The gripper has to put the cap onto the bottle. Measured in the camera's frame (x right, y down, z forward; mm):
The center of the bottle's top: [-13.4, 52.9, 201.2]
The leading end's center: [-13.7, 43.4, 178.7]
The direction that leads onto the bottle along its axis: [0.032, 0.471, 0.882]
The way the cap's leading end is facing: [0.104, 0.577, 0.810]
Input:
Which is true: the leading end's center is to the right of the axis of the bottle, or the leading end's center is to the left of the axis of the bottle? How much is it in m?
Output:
Right, 0.0005 m
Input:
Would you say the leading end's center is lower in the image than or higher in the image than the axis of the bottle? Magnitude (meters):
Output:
Lower, 0.0022 m
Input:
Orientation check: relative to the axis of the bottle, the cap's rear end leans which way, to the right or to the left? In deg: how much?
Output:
Left, 4°
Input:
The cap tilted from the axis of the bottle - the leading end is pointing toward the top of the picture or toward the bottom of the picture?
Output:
Down
